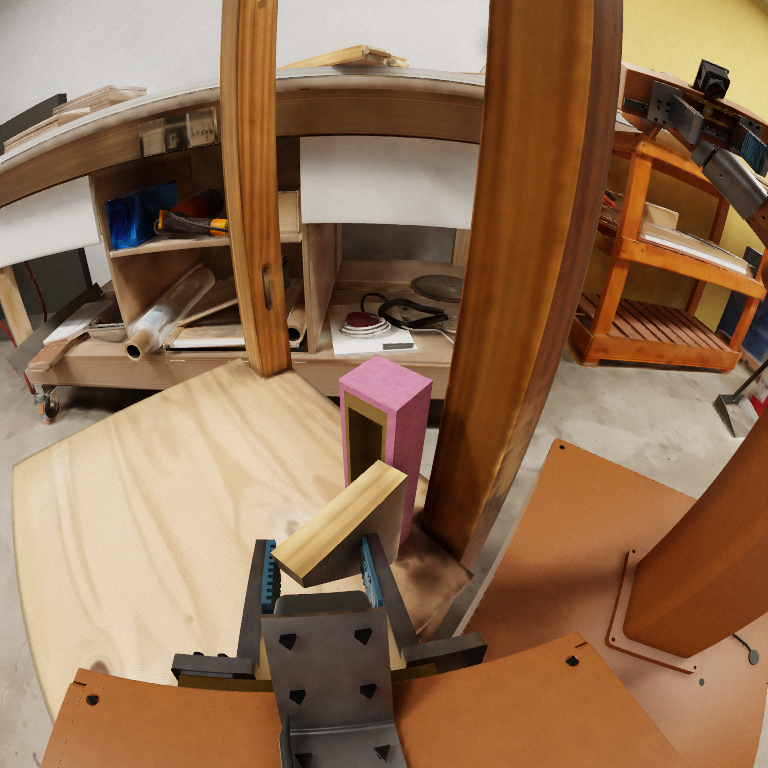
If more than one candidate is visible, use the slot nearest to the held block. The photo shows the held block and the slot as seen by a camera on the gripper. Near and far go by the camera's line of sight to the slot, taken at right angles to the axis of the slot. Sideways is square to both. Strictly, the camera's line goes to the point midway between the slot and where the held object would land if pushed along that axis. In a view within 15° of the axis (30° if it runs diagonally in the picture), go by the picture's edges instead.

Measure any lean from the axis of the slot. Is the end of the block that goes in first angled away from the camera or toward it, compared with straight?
away
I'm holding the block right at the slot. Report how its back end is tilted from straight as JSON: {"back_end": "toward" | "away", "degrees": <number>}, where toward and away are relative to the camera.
{"back_end": "toward", "degrees": 4.4}
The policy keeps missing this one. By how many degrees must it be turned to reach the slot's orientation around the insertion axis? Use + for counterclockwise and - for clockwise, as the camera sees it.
-2.4°
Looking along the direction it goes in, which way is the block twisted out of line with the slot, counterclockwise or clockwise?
It's twisted 2.4° counterclockwise out of line.
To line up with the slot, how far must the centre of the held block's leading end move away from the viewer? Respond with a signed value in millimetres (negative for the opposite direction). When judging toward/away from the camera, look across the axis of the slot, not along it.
-8
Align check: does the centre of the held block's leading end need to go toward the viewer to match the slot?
yes
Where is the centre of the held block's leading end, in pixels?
(388, 514)
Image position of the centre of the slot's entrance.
(364, 469)
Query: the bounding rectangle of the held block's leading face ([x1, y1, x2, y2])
[374, 459, 407, 557]
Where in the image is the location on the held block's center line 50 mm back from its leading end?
(331, 572)
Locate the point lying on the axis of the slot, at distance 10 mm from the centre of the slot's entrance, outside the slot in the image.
(353, 480)
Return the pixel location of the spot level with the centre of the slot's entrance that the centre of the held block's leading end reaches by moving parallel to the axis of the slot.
(394, 508)
